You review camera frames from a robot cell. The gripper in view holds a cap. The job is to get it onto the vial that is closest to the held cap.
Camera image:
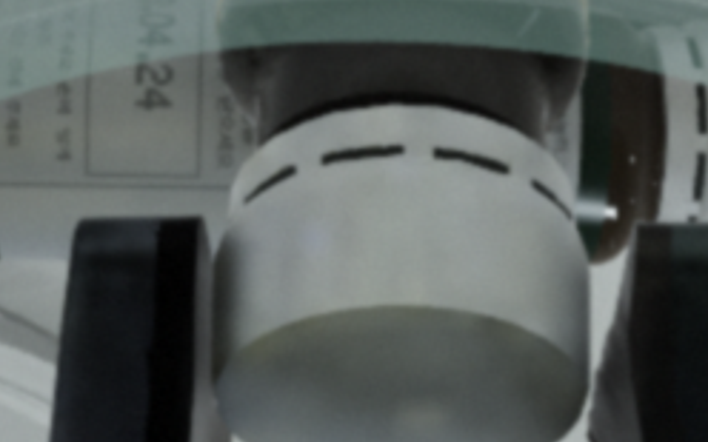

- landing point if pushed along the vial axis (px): [403, 166]
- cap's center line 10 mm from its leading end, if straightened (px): [400, 351]
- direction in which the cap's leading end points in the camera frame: [-0.03, -0.82, 0.58]
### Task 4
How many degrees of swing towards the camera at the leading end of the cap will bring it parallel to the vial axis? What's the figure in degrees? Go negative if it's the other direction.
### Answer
0
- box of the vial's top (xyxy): [252, 93, 546, 260]
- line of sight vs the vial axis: 55°
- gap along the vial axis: 3 mm
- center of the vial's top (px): [400, 182]
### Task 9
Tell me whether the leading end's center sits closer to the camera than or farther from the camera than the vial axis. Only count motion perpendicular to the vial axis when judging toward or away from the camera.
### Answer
closer
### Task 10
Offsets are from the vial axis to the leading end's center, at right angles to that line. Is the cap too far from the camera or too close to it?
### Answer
Too close to the camera, by 2 mm.
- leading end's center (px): [402, 207]
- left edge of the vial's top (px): [251, 179]
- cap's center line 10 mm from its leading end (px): [401, 351]
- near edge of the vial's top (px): [402, 91]
